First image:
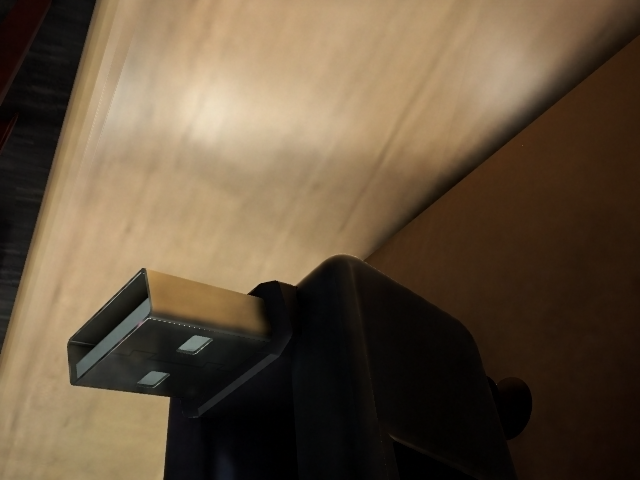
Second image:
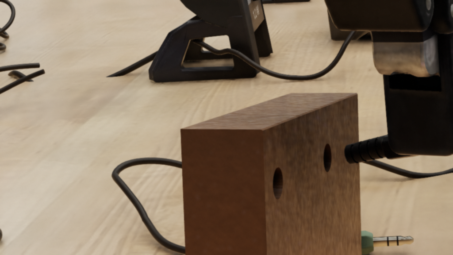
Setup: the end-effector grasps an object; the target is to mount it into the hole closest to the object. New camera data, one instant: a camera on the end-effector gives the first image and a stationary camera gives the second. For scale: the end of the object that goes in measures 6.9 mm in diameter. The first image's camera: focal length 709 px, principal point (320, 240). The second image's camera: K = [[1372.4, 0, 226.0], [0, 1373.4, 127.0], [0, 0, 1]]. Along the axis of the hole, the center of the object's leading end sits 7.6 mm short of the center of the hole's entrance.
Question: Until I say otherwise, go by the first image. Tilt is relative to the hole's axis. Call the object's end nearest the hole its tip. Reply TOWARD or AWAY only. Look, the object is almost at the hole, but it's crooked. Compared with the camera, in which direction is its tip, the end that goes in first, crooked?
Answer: AWAY
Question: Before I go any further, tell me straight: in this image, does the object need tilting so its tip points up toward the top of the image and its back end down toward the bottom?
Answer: No
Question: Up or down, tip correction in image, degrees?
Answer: Down 5°
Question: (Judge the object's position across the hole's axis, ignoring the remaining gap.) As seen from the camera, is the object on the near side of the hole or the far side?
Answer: near
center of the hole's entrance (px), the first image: (507, 408)
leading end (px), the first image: (480, 397)
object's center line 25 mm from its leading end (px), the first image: (362, 376)
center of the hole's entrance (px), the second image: (327, 157)
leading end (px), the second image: (348, 154)
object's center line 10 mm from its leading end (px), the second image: (376, 148)
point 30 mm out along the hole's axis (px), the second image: (419, 159)
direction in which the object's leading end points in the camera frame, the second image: [-0.81, 0.21, 0.55]
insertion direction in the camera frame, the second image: [-0.94, -0.01, 0.34]
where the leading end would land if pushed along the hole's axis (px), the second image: (325, 154)
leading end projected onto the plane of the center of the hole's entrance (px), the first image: (520, 412)
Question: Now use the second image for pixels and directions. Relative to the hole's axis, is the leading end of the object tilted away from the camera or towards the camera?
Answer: away
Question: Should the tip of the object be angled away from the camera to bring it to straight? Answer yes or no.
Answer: no
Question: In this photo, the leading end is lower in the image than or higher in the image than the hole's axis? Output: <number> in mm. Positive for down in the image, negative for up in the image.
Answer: -1
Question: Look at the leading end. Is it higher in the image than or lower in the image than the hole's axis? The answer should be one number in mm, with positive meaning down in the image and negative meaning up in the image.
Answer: -1
